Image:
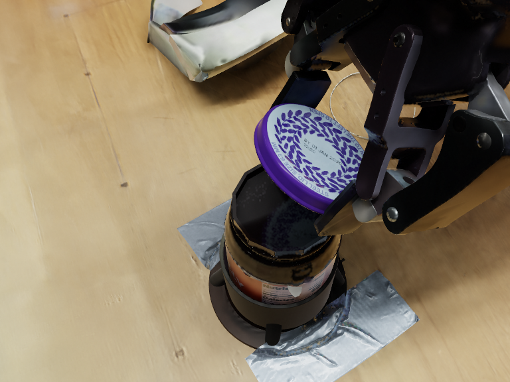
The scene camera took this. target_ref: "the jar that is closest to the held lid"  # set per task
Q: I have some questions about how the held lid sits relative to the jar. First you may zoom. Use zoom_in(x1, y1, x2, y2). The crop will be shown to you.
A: zoom_in(210, 50, 450, 290)
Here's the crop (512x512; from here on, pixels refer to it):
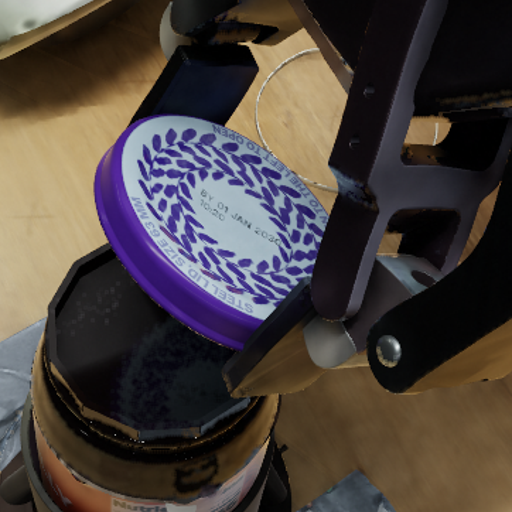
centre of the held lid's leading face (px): (216, 240)
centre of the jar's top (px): (158, 325)
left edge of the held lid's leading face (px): (93, 174)
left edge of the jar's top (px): (46, 312)
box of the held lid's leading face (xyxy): [92, 135, 331, 357]
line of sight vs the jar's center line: 28.0 degrees
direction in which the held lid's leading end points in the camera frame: [-0.48, 0.59, 0.65]
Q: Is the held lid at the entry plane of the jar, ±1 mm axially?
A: no
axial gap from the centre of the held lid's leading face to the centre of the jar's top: 38 mm
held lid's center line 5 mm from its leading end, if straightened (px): (218, 229)
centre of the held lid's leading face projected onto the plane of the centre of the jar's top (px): (204, 317)
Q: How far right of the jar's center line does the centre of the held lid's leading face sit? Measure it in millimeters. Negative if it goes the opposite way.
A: 12
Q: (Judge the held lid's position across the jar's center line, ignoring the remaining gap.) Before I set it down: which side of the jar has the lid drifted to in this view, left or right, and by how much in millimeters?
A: Right, 12 millimeters
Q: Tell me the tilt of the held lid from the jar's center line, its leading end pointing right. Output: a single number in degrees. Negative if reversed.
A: -27.2
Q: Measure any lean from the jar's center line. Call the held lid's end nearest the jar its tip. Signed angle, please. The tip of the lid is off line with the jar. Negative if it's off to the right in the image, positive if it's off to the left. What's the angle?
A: 27.2°
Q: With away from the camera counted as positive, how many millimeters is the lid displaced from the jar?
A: 4 mm
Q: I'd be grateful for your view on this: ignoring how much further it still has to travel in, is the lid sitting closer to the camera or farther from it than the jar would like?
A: farther
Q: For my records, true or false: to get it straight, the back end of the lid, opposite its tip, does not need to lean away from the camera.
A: True
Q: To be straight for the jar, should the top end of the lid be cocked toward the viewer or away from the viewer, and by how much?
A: Toward the viewer, 17.8°
